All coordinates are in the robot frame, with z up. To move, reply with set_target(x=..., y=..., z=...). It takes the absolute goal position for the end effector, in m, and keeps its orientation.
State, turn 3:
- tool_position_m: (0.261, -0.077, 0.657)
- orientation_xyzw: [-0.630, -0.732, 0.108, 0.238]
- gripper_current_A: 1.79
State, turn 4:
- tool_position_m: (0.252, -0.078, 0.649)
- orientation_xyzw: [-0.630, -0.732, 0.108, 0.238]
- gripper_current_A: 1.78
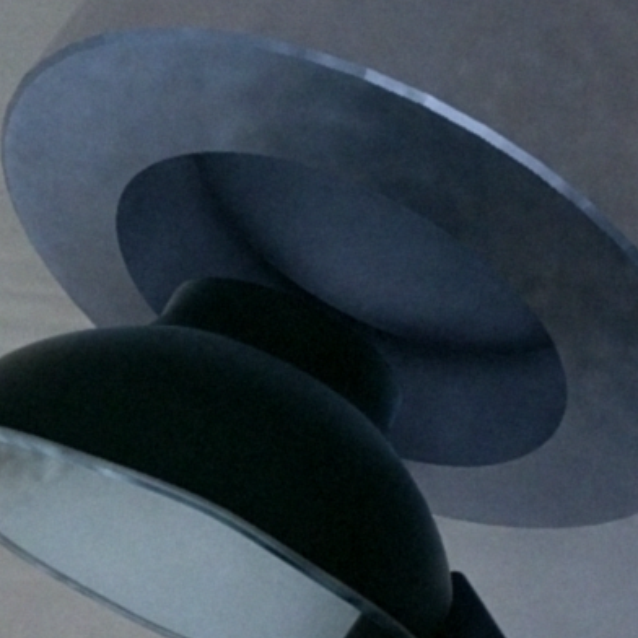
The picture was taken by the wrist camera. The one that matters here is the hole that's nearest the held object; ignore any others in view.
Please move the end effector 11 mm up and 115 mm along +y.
set_target(x=0.252, y=0.037, z=0.660)

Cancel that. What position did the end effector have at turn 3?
(0.261, -0.077, 0.657)
